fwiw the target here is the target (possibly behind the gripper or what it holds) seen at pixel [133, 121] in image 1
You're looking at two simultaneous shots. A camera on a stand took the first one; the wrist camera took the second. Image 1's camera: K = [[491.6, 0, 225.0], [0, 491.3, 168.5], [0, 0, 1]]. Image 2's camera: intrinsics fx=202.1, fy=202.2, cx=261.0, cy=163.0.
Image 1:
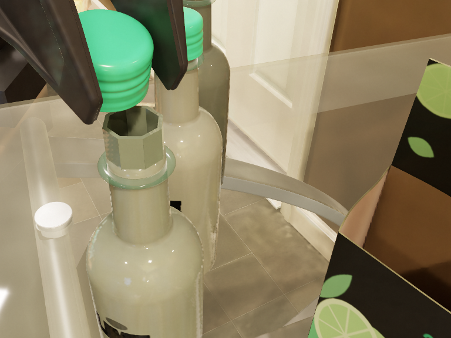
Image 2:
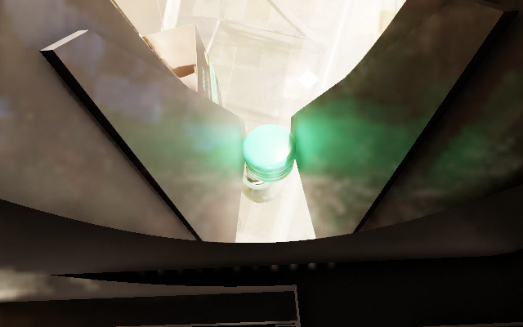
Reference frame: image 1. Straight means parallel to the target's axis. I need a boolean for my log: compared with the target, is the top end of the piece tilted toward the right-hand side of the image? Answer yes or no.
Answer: yes
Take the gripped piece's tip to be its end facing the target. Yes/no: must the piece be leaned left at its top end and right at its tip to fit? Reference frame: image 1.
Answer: yes
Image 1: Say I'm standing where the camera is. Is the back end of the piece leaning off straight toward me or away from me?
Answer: Toward
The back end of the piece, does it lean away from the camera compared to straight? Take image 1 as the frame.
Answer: No
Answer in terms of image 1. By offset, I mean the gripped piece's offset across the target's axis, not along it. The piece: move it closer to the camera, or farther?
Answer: Farther
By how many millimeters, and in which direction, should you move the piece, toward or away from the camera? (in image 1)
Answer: 4.4 mm away from the camera
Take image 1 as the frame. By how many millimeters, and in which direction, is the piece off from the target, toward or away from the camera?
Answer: 4.4 mm toward the camera
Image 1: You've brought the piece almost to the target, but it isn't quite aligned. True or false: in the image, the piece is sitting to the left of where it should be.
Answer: True
